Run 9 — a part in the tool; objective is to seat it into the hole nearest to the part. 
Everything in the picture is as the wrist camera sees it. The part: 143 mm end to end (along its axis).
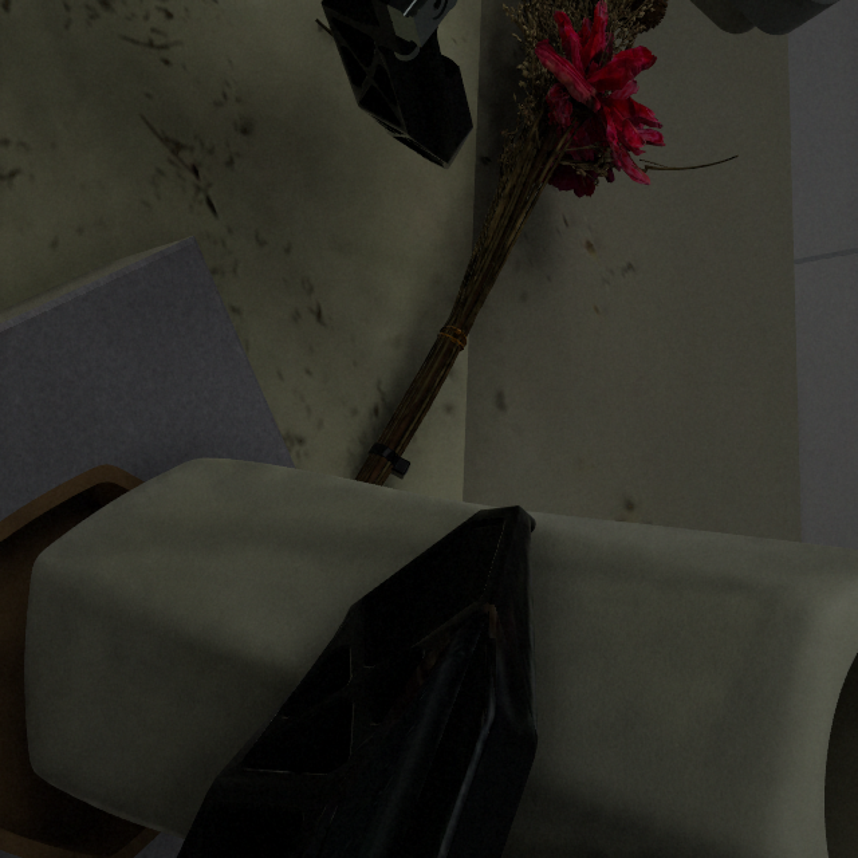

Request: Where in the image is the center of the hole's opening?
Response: (108, 665)

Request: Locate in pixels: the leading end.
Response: (193, 643)

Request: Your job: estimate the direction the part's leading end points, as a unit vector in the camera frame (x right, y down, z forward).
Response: [-0.66, 0.07, 0.75]

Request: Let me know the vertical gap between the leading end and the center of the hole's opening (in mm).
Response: 19.3 mm

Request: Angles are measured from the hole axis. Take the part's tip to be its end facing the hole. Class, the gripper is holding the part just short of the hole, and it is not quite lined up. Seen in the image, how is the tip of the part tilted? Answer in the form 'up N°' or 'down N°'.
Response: up 3°

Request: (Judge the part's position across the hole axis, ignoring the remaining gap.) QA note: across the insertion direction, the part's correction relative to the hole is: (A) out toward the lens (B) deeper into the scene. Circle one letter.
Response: A

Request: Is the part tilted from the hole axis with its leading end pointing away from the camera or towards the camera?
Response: Away

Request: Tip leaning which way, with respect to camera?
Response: Away from the camera.

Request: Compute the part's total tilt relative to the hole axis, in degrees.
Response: 11 deg

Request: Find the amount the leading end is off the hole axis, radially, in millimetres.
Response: 8.2 mm
